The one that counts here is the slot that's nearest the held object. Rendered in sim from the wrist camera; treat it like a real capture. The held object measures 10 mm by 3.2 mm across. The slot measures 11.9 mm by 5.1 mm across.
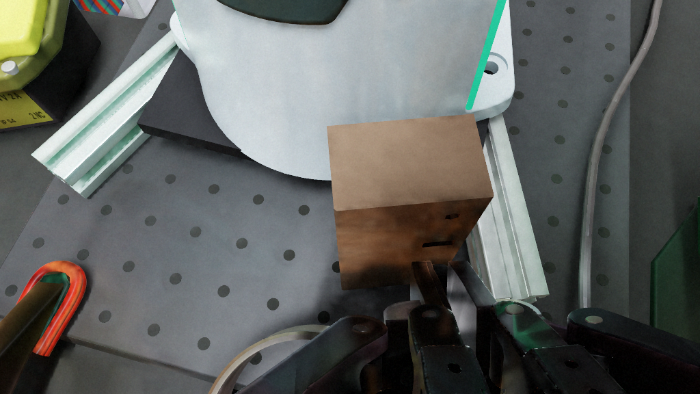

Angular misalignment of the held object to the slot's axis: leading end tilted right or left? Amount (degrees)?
9° right
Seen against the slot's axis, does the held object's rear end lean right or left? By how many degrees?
9° left
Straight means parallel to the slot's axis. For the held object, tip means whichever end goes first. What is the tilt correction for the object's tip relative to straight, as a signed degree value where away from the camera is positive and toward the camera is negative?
+15°
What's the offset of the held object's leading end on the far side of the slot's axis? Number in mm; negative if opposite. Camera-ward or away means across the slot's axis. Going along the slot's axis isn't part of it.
1.5
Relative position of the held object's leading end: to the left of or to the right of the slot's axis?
left
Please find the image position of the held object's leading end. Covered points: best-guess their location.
(437, 263)
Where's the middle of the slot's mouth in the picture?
(438, 243)
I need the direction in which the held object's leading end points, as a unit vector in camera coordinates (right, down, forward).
[0.00, -0.99, 0.15]
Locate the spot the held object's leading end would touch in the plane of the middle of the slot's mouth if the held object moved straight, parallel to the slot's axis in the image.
(434, 245)
